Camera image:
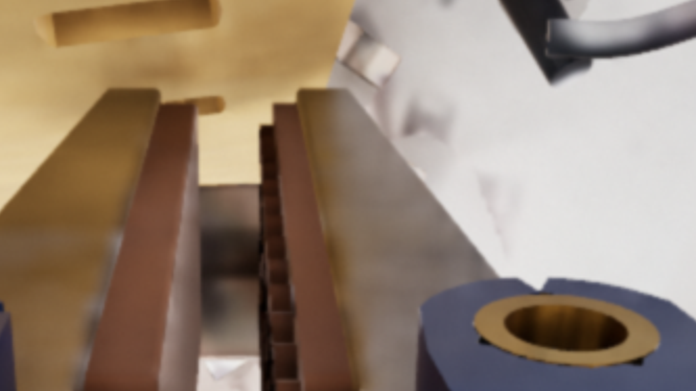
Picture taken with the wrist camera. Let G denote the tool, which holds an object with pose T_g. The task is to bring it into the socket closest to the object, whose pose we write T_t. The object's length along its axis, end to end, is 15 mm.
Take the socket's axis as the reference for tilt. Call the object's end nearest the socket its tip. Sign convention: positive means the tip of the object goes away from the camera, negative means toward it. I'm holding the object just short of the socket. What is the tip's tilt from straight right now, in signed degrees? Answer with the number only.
4
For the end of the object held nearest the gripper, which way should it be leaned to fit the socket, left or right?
right
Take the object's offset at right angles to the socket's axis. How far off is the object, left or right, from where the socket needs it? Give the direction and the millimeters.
5.1 mm right
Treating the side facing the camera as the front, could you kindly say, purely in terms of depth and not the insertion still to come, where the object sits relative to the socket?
In front of it
